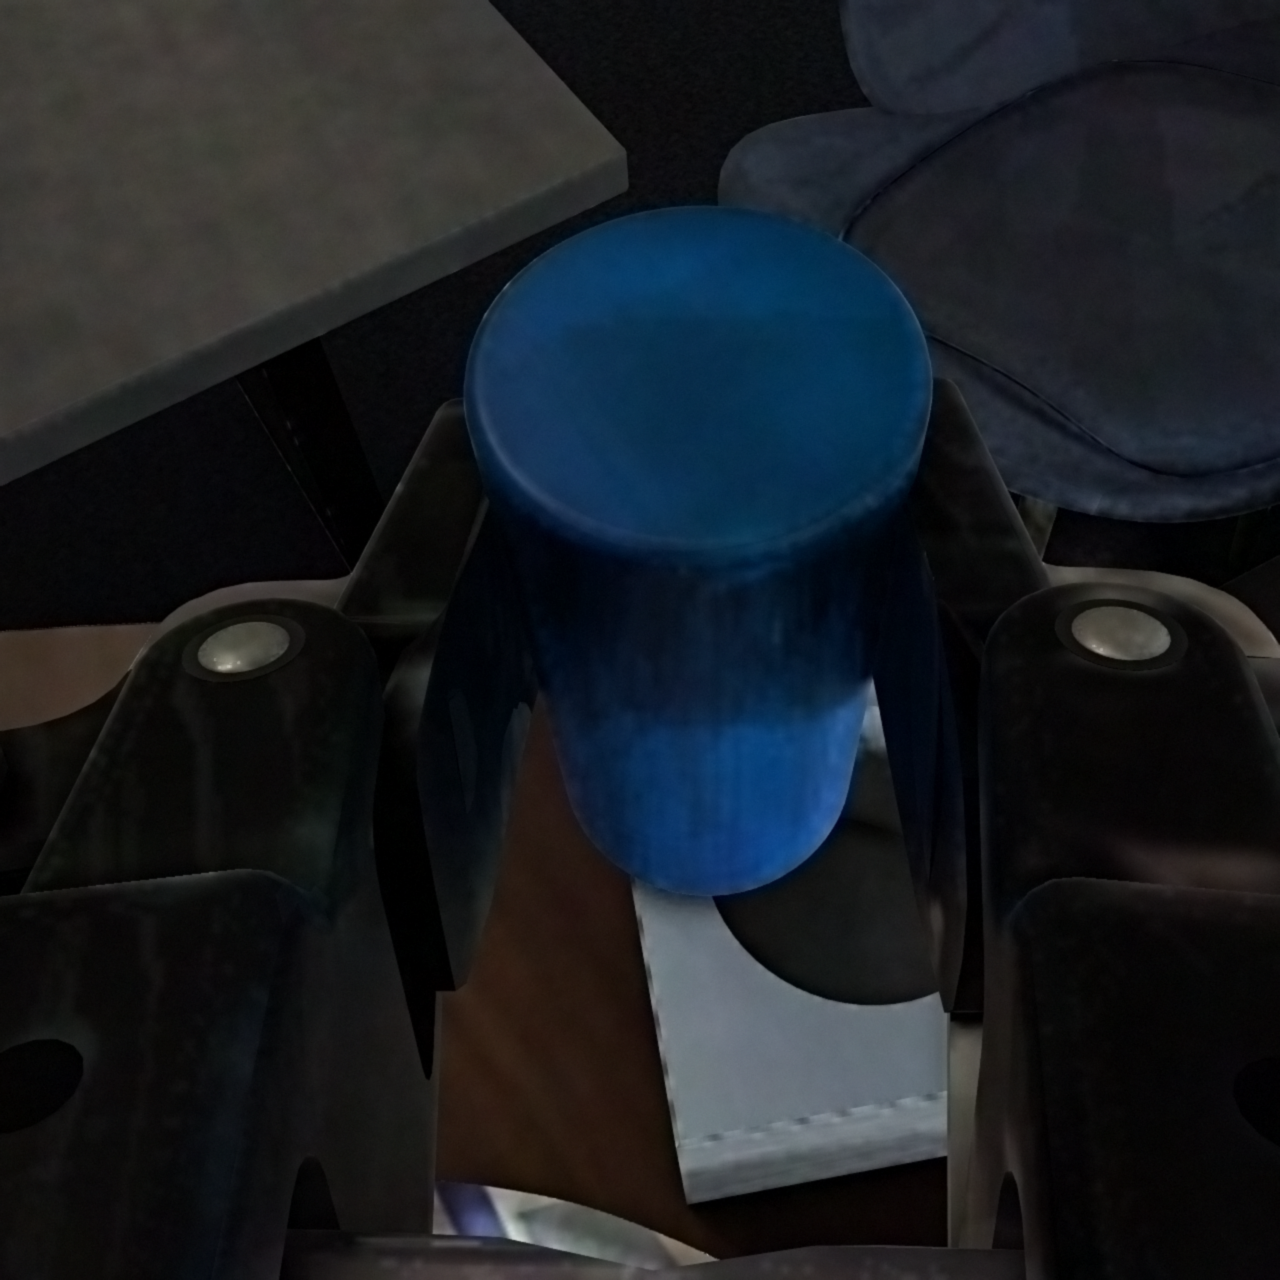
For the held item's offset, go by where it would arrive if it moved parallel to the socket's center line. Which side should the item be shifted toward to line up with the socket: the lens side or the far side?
the lens side

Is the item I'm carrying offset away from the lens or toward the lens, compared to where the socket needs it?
It's offset away from the lens.

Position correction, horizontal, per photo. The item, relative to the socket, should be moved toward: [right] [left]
Right
